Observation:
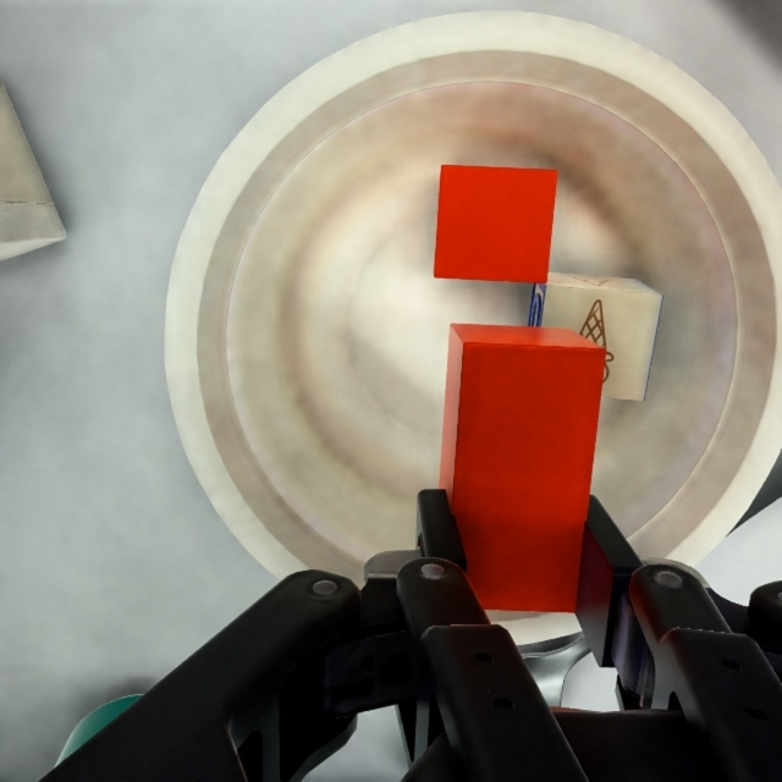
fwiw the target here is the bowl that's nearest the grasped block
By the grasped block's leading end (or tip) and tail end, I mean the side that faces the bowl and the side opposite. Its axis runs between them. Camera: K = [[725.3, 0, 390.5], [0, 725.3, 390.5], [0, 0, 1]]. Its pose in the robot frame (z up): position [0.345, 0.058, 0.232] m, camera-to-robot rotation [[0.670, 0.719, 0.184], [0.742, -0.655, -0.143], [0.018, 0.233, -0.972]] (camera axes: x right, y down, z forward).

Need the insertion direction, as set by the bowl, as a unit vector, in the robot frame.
[0.00, 0.00, -1.00]
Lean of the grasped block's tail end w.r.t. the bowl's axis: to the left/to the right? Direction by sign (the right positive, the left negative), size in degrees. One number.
0
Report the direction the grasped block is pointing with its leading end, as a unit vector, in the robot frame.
[0.01, 0.00, -1.00]
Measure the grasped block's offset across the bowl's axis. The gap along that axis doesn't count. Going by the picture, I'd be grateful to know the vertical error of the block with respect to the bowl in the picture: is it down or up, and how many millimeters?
Down, 20 mm
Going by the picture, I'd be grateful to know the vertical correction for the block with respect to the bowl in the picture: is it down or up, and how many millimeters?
Up, 20 mm
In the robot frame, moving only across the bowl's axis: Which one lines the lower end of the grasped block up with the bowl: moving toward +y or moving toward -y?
+y
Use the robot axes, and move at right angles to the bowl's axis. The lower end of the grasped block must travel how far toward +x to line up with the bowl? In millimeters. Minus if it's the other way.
-17
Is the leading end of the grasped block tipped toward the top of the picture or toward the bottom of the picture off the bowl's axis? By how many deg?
0 degrees
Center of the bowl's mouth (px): (488, 362)
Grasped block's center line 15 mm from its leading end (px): (510, 462)
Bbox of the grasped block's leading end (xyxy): [434, 322, 569, 554]
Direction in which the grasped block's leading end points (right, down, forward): [-0.02, -0.23, 0.97]
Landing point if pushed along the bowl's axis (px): (499, 442)
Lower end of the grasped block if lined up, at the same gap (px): (488, 362)
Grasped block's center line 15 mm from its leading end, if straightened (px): (510, 462)
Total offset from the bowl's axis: 20 mm
